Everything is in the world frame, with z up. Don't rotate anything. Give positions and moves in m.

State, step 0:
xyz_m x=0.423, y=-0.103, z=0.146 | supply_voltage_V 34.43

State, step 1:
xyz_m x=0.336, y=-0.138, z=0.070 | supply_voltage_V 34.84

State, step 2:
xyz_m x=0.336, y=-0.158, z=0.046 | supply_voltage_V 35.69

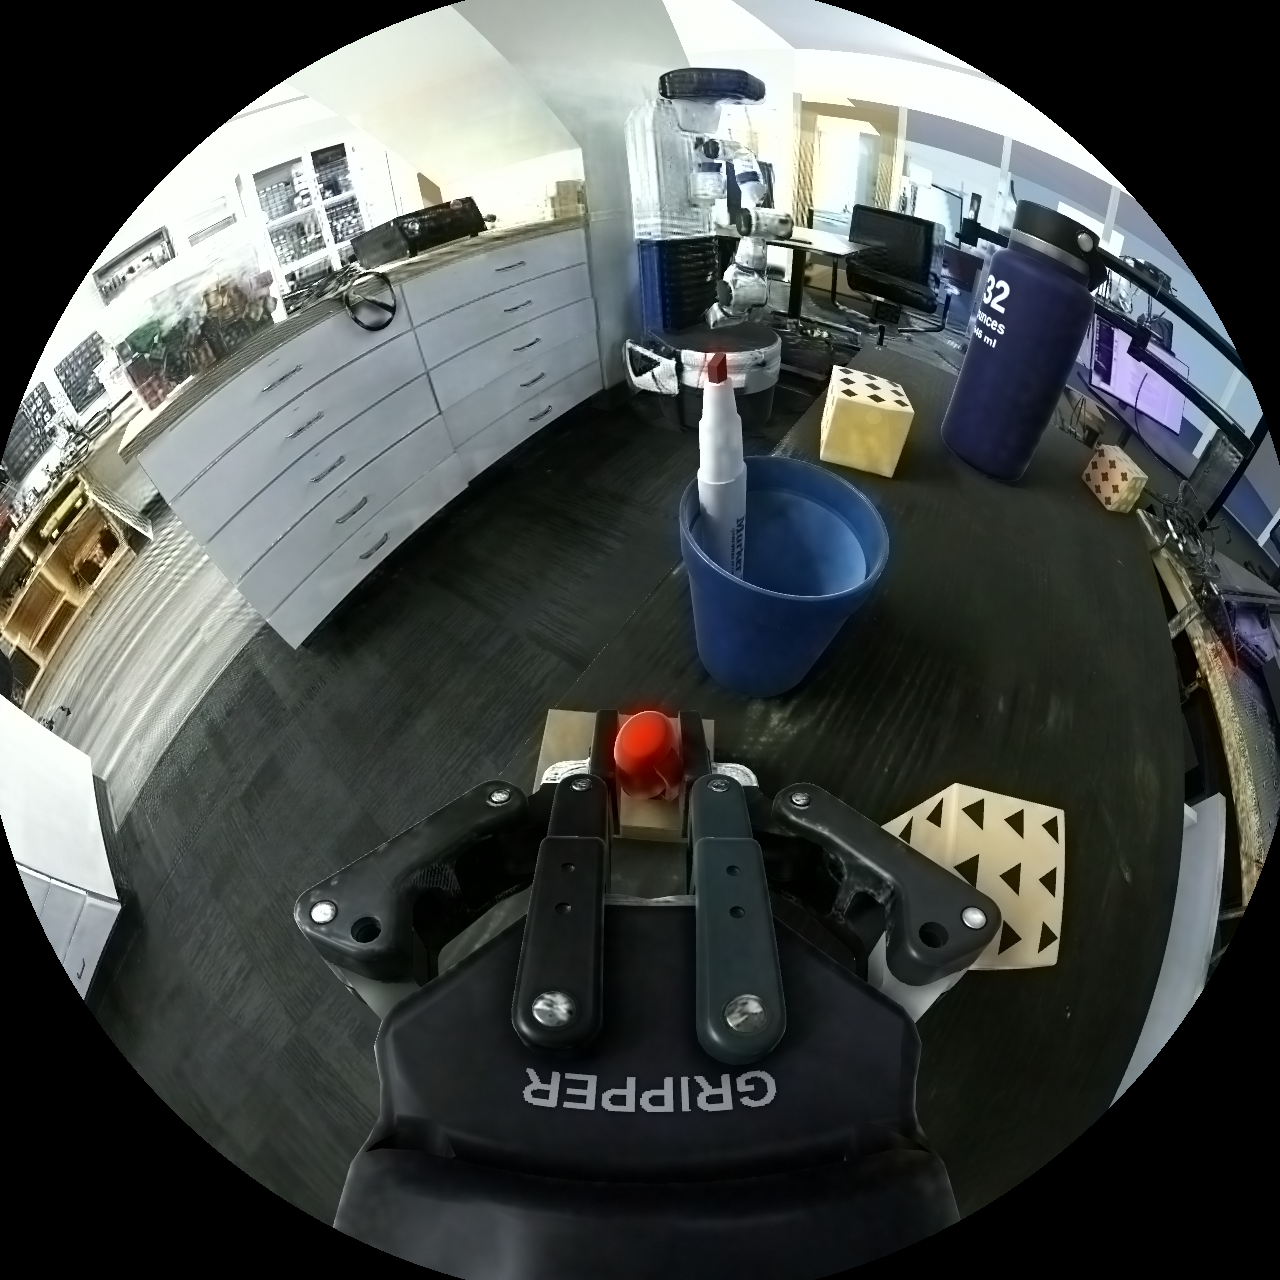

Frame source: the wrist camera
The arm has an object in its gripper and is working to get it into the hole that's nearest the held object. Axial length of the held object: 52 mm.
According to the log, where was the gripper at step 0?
x=0.423, y=-0.103, z=0.146

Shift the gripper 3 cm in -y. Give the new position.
x=0.336, y=-0.188, z=0.046
